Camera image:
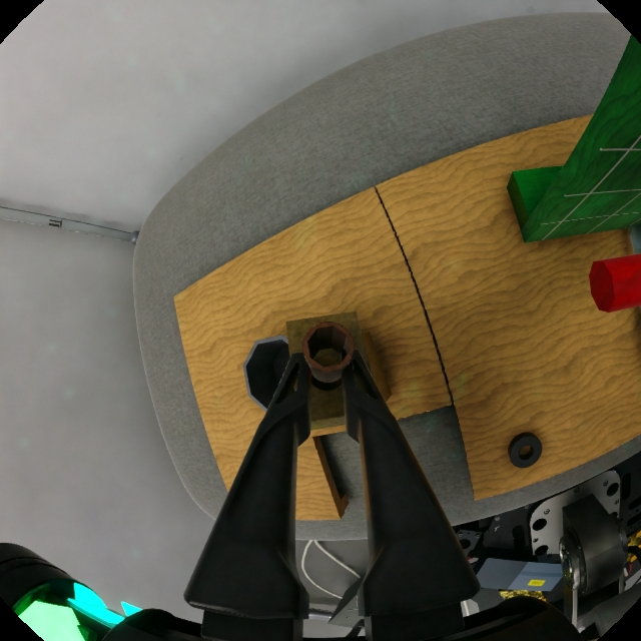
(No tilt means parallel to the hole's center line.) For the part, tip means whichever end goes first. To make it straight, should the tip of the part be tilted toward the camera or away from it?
The tip should be tilted 12° toward the camera.
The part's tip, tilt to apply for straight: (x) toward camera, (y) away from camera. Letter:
x
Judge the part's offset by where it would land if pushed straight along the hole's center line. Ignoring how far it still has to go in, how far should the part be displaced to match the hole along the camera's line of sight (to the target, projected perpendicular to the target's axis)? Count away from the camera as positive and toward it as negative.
+2 mm
